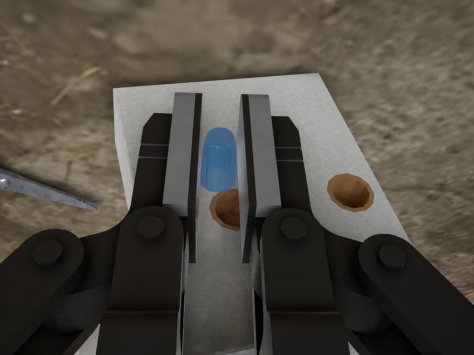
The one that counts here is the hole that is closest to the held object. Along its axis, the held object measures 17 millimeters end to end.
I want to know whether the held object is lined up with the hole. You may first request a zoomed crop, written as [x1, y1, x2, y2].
[150, 90, 320, 260]
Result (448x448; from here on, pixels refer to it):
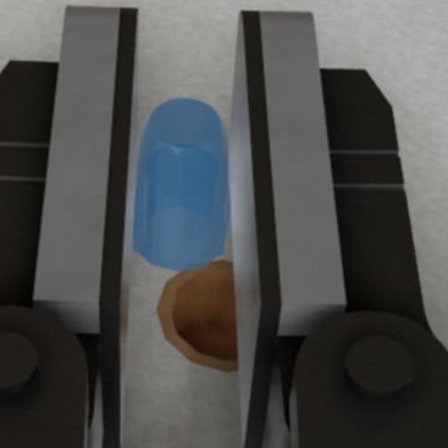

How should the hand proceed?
Swing the held object's rear end 5° right, pivoting on its leading end. Move the held object 6.9 mm right and 4.3 mm to the near side. Then slide it straight in.

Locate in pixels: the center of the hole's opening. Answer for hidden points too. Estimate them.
(225, 314)

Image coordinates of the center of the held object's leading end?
(178, 233)

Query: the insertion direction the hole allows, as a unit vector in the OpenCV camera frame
[-0.15, 0.63, 0.77]

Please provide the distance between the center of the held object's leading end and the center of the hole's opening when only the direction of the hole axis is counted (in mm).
6.8 mm

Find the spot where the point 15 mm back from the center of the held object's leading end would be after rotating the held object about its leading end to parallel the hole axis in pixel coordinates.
(196, 141)

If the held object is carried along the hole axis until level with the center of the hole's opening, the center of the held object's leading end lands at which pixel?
(171, 271)

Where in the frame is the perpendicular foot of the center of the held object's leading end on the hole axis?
(234, 277)

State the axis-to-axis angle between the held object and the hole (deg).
5°
